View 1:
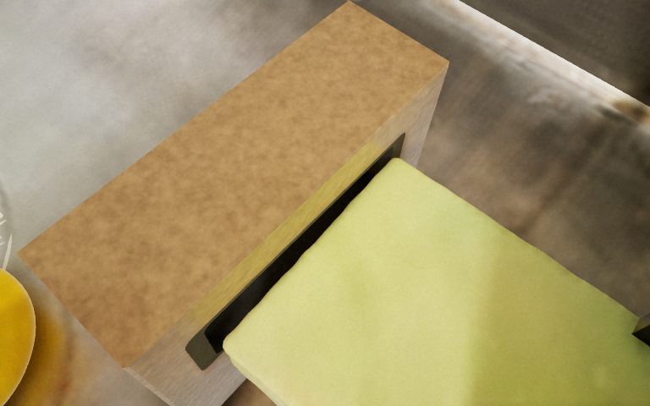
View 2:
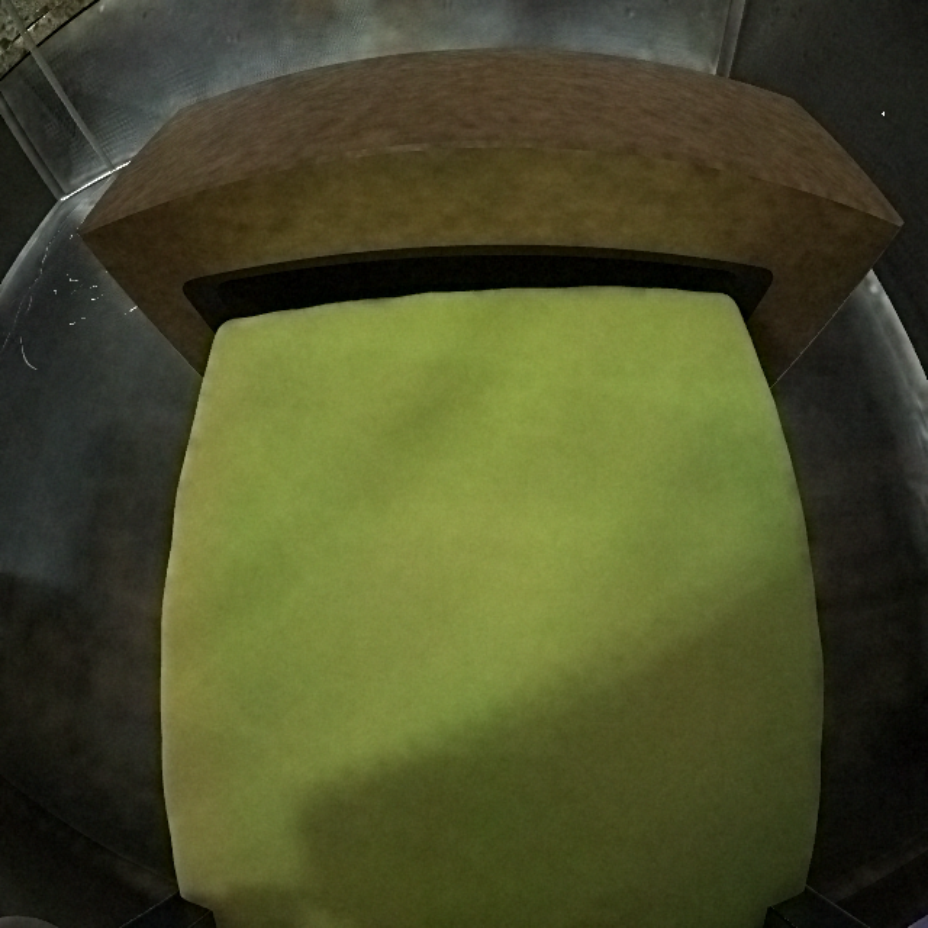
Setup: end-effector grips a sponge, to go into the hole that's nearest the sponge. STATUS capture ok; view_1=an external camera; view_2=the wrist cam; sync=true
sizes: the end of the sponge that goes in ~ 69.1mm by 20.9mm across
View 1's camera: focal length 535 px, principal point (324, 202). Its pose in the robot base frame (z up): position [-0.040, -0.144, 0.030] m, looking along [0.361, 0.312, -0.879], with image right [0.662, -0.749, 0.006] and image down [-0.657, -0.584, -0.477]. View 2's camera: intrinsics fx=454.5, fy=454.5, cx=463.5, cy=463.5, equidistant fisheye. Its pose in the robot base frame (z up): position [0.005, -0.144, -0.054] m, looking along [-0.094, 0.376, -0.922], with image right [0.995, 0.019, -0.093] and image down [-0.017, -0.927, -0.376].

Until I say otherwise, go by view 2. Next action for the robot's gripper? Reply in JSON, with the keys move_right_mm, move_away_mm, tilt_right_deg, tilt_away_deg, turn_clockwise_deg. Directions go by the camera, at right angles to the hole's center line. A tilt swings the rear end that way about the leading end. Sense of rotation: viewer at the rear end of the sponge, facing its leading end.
{"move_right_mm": -0.1, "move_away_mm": -1.6, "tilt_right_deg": -2, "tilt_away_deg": 0, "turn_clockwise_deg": 1}
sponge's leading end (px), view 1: (313, 253)
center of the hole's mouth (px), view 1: (308, 246)
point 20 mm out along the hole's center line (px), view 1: (366, 294)
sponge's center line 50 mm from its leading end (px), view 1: (472, 376)
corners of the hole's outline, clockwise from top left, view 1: (202, 330), (394, 144), (384, 186), (216, 355)
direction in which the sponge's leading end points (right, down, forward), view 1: [-0.77, -0.57, 0.29]
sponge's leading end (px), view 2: (475, 333)
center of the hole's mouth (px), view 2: (474, 314)
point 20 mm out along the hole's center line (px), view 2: (473, 448)
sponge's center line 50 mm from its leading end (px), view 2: (487, 737)
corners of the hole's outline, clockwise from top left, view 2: (210, 283), (742, 273), (688, 365), (270, 370)
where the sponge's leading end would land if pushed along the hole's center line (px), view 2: (475, 322)
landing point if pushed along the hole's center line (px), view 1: (308, 249)
